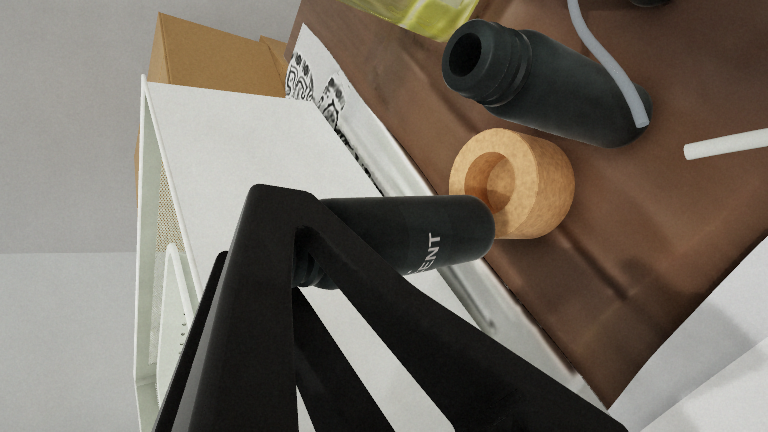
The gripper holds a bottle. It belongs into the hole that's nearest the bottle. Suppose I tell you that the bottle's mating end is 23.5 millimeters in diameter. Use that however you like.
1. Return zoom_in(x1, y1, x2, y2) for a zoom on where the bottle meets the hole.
zoom_in(230, 50, 570, 390)
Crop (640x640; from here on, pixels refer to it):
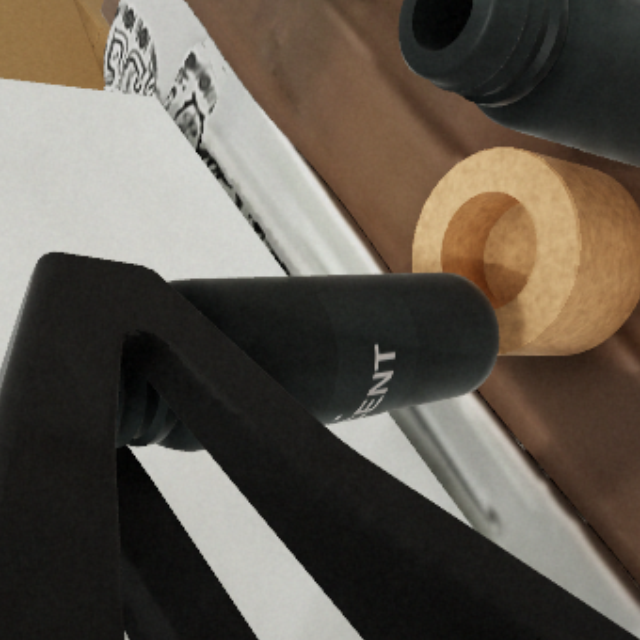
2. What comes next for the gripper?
Tilt the bottle's back end 5° toward the top of the picture and 6° away from the viewer, pivoting on its leading end. Move the bottle 17.1 mm toward the top of the picture and 7.7 mm away from the viewer. Then slide it straight in.
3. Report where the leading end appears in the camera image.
(449, 334)
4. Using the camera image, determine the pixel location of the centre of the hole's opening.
(486, 251)
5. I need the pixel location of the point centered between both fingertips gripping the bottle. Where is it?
(60, 330)
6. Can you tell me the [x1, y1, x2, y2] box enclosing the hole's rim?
[441, 191, 536, 310]
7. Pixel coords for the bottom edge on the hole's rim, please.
(480, 310)
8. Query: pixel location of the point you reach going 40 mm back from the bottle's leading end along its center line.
(295, 352)
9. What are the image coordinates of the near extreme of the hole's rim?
(536, 252)
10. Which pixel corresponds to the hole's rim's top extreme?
(491, 191)
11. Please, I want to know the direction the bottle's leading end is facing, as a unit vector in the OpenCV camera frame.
[0.73, -0.05, 0.68]
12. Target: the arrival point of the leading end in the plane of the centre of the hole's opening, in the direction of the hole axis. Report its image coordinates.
(508, 336)
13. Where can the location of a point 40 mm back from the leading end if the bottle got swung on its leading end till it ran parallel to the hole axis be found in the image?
(279, 328)
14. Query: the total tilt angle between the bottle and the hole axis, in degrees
8°
